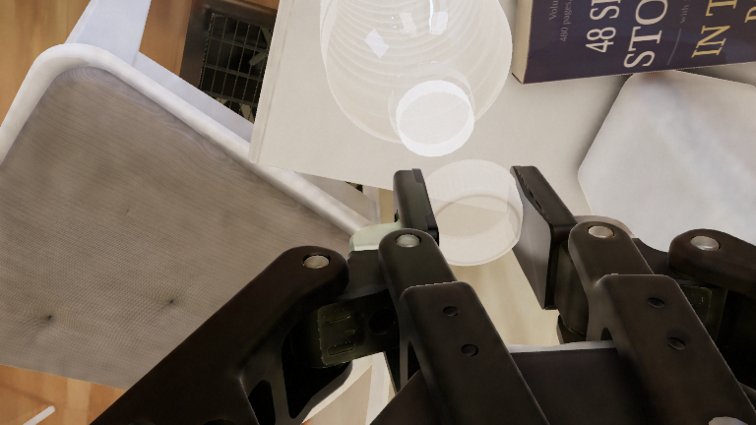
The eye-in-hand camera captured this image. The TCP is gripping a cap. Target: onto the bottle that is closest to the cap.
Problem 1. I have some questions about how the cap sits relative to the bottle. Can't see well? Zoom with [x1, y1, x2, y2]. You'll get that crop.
[360, 20, 590, 250]
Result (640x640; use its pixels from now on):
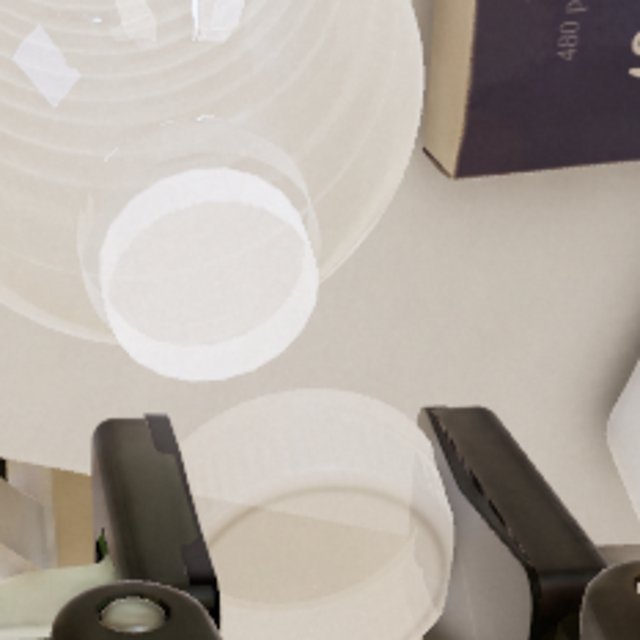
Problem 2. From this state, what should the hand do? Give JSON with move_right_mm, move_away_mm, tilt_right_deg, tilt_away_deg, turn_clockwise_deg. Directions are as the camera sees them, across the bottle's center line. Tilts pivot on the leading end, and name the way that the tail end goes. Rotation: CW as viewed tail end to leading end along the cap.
{"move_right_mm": -2.2, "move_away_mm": -9.5, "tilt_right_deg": 1, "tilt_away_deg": 0, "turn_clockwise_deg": 0}
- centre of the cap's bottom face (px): [294, 506]
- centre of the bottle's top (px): [212, 294]
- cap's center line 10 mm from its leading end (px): [313, 576]
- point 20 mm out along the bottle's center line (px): [243, 411]
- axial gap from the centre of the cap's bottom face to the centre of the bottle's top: 24 mm
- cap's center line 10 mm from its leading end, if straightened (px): [314, 576]
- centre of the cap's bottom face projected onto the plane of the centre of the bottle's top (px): [253, 361]
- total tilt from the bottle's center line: 0.8 degrees
